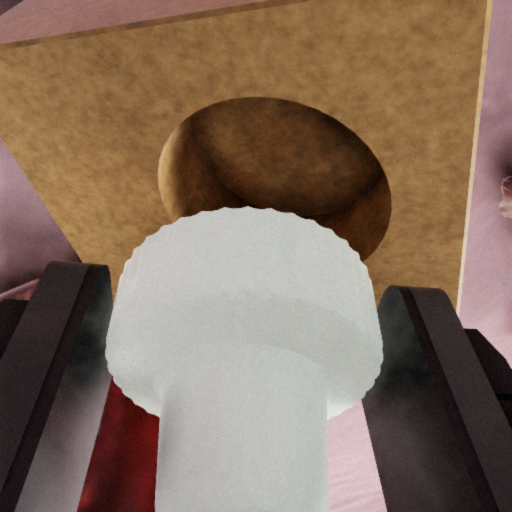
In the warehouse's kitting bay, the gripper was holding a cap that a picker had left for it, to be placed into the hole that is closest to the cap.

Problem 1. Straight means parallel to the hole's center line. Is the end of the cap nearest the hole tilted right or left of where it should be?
left

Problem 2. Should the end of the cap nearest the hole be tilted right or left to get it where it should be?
right

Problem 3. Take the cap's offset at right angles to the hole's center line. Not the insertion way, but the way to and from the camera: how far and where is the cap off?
5 mm too far from the camera

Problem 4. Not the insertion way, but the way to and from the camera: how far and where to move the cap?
5 mm closer to the camera

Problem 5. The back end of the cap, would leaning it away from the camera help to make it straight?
Yes
